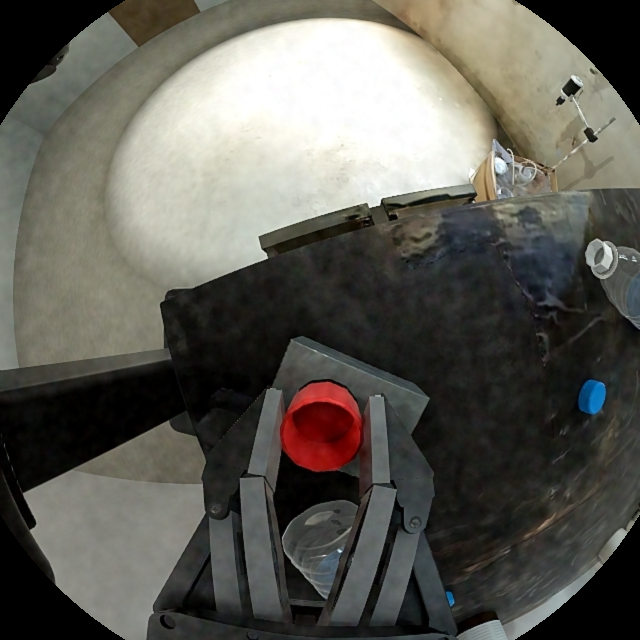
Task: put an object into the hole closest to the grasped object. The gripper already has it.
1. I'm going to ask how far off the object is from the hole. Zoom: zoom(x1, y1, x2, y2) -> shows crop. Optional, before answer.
zoom(250, 330, 370, 450)
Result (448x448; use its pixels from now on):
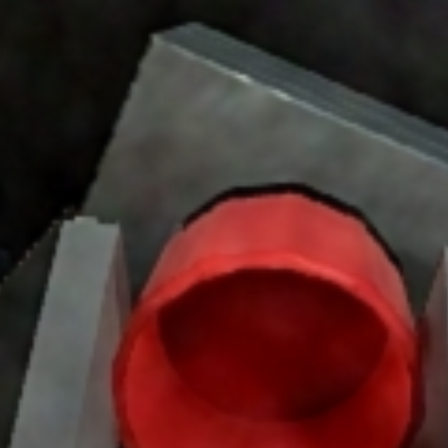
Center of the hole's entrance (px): (277, 307)
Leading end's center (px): (275, 314)
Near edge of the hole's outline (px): (311, 185)
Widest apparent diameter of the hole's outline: 261 px
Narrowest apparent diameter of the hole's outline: 236 px
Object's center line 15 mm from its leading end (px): (272, 355)
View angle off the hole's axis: 21°
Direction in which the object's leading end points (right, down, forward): [0.04, 0.02, 1.00]
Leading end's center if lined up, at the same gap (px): (274, 314)
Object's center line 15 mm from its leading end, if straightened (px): (263, 356)
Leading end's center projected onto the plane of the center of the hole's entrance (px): (277, 307)
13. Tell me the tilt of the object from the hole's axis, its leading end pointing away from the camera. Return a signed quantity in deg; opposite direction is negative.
+2
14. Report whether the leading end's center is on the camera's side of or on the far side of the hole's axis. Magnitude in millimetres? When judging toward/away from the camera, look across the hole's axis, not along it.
0.0 mm
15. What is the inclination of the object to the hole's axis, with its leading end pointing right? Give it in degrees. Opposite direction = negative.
-4
